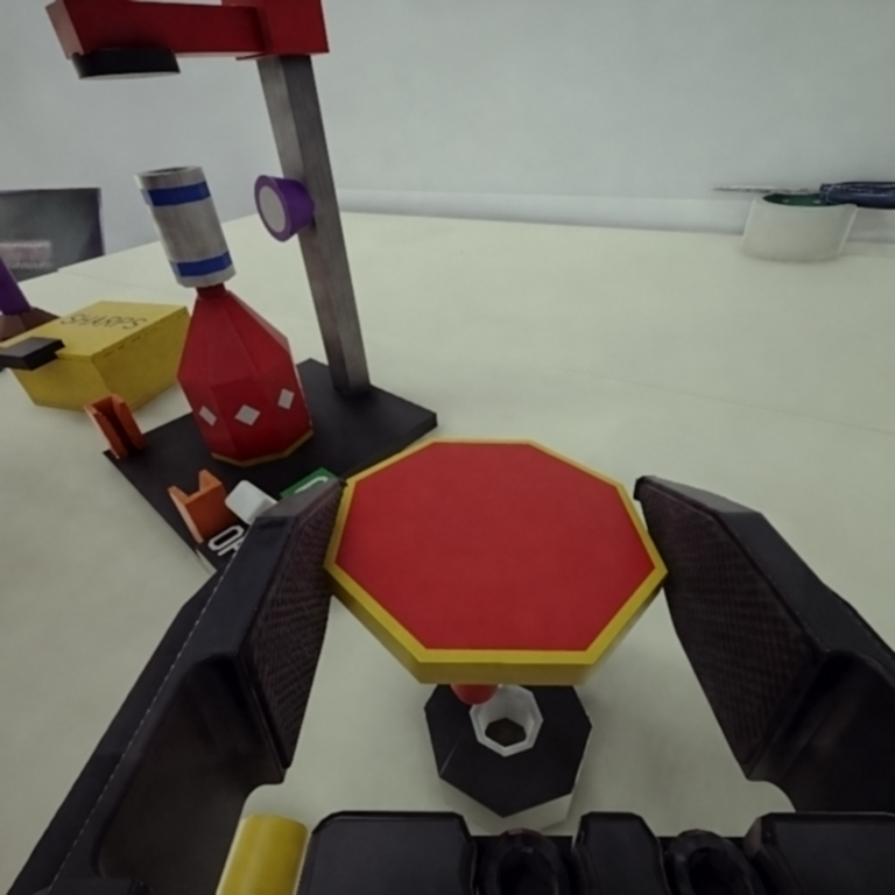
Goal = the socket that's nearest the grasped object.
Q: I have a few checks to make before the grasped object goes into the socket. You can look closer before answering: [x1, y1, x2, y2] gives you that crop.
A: [370, 540, 640, 810]
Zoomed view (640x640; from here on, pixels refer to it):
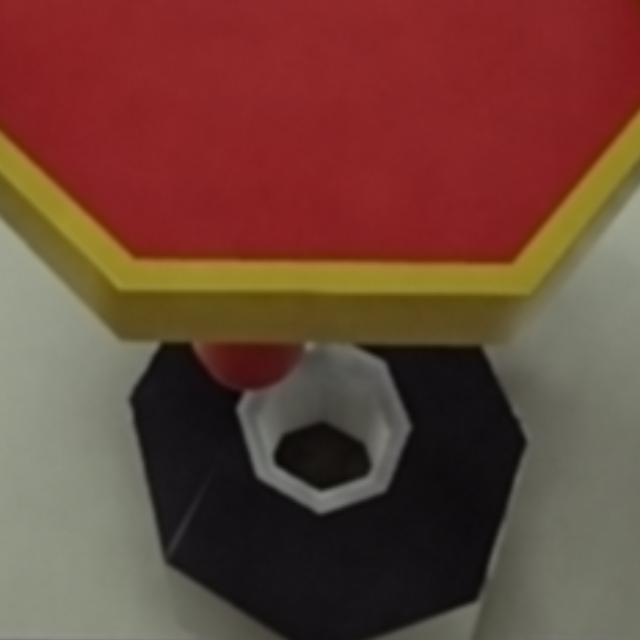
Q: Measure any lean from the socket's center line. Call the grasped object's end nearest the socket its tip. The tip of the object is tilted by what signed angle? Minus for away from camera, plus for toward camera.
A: +4°
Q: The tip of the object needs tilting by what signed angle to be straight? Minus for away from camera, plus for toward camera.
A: -4°
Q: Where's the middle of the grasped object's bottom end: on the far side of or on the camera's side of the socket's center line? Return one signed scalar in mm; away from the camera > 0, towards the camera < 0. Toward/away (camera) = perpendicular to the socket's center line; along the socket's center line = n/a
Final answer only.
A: +1.4
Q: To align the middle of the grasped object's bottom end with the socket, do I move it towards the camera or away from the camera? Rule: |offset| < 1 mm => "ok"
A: Towards
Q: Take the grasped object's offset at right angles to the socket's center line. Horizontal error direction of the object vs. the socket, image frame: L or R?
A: L
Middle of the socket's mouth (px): (322, 416)
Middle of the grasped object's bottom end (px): (247, 345)
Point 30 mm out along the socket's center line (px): (325, 283)
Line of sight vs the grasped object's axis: 31 degrees
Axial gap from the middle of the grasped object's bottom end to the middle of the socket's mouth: 14.0 mm
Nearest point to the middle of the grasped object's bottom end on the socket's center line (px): (324, 359)
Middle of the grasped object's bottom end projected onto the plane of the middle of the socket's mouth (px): (251, 402)
